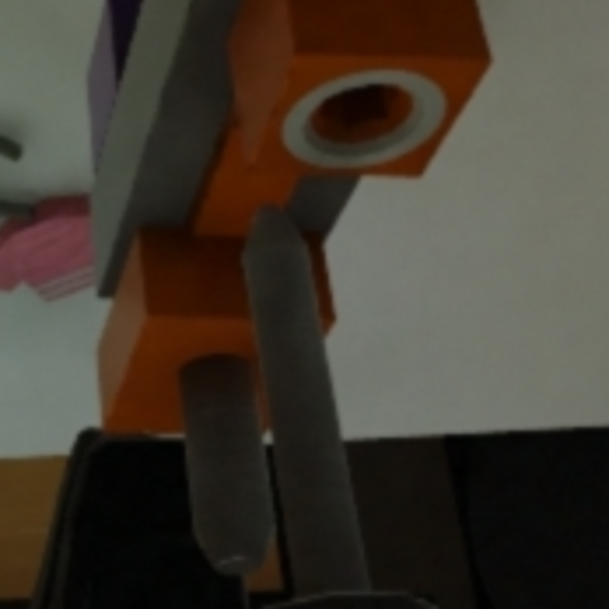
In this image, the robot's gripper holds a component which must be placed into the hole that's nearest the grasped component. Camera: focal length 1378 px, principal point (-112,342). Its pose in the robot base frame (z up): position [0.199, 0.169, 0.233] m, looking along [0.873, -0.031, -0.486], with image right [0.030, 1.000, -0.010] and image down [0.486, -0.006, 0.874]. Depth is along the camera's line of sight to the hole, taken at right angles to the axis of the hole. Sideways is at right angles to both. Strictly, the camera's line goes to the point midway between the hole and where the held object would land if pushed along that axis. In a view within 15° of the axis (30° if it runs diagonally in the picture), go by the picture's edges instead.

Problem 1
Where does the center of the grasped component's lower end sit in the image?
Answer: (267,207)
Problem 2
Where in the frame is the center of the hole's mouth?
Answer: (362,121)
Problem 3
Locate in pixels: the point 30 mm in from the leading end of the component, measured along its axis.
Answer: (317,501)
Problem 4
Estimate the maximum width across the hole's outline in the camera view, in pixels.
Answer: 112 px
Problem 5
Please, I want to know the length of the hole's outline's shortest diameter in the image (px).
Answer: 62 px
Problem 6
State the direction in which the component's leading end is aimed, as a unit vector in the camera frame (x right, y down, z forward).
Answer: [-0.03, -0.90, 0.44]
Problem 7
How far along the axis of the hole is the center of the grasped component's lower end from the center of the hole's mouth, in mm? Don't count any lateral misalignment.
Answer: 6.5 mm
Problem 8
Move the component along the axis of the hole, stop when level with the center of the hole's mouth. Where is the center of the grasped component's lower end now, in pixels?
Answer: (259,152)
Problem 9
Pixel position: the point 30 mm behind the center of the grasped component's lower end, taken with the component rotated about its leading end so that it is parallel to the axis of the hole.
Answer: (310,494)
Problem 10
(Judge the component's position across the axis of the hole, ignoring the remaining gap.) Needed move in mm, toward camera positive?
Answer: 1.6 mm
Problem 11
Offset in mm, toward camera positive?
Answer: -1.6 mm
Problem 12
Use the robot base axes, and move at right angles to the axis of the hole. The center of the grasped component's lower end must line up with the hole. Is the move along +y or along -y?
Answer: +y
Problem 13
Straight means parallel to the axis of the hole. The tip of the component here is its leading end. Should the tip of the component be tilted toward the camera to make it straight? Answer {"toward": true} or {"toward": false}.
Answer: {"toward": false}
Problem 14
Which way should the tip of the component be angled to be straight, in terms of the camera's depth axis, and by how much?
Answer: Away from the camera, 4°
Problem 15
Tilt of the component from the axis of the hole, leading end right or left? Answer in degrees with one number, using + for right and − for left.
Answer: -1
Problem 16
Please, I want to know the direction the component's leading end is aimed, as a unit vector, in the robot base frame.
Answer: [-0.06, -0.03, -1.00]
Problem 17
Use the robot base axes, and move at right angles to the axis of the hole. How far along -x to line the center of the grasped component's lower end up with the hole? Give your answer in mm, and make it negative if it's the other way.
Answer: 4.8
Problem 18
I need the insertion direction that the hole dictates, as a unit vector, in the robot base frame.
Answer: [0.00, 0.00, -1.00]
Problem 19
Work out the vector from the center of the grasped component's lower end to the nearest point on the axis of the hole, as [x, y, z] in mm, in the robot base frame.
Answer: [-4.8, 8.9, 0.0]
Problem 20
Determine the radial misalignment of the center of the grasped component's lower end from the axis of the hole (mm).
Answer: 10.1 mm
